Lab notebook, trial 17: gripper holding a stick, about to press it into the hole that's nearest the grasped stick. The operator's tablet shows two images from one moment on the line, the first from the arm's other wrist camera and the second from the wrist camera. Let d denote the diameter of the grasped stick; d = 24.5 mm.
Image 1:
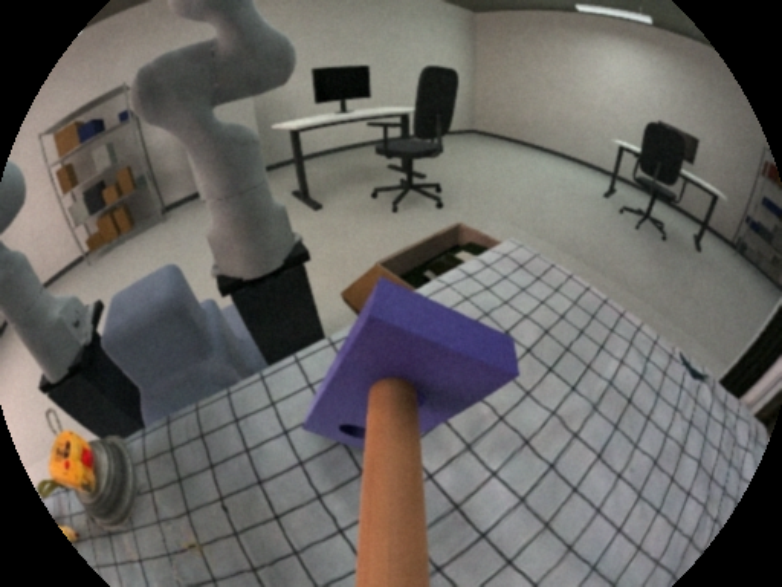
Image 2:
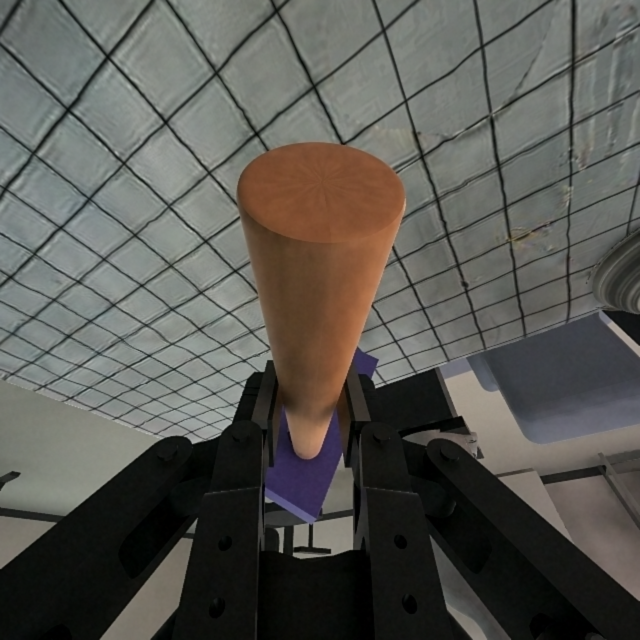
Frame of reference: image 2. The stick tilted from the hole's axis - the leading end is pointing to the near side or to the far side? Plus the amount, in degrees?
15° to the far side
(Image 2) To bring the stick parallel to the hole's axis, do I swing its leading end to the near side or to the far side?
near side
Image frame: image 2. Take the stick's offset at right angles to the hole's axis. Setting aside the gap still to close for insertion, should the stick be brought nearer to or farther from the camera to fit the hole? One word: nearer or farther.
farther
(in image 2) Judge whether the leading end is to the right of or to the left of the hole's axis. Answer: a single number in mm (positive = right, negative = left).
+7.0
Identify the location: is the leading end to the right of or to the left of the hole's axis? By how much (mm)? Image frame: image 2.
7.0 mm right
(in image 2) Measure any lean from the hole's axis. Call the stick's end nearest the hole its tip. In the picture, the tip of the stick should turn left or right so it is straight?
left
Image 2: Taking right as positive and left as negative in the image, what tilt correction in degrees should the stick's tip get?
-4°
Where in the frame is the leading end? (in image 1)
[393, 392]
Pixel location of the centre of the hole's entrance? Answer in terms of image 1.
[400, 397]
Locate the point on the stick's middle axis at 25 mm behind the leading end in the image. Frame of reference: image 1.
[393, 433]
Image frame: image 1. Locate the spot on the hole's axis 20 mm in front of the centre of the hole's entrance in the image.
[394, 430]
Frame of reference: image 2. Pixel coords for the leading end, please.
[307, 443]
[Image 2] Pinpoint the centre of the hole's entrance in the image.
[303, 432]
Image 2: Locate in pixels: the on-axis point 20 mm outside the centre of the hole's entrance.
[307, 422]
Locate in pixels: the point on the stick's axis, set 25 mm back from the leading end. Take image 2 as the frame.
[307, 438]
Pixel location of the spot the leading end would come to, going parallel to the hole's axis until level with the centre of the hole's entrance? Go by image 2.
[306, 445]
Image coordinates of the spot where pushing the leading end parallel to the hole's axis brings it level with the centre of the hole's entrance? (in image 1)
[393, 387]
